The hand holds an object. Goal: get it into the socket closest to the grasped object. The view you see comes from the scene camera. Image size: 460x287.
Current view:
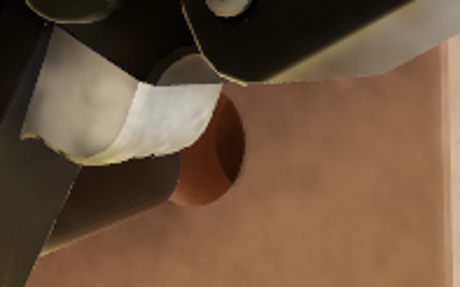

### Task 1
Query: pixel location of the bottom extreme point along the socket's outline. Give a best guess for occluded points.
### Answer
(193, 206)

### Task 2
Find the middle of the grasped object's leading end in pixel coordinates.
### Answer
(140, 151)

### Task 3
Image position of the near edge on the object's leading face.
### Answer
(187, 149)

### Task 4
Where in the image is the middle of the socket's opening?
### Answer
(191, 143)

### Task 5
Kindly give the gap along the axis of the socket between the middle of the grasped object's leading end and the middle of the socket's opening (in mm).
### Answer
0.8

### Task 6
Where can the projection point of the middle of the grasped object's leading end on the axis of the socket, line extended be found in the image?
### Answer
(187, 143)

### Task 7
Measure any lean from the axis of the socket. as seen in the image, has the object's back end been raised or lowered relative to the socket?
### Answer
it's been lowered.

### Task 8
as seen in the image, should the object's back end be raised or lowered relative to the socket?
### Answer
it should be raised.

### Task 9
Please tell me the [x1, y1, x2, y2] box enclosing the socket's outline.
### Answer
[139, 80, 244, 206]

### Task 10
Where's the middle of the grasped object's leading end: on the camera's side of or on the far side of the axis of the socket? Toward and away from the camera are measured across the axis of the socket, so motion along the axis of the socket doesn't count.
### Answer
far side

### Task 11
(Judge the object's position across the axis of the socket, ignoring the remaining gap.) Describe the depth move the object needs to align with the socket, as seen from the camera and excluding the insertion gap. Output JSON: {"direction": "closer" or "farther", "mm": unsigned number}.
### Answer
{"direction": "closer", "mm": 6.8}

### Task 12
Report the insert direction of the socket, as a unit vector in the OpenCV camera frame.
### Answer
[0.61, -0.05, 0.79]

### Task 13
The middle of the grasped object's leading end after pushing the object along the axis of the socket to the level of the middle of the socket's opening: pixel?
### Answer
(144, 151)
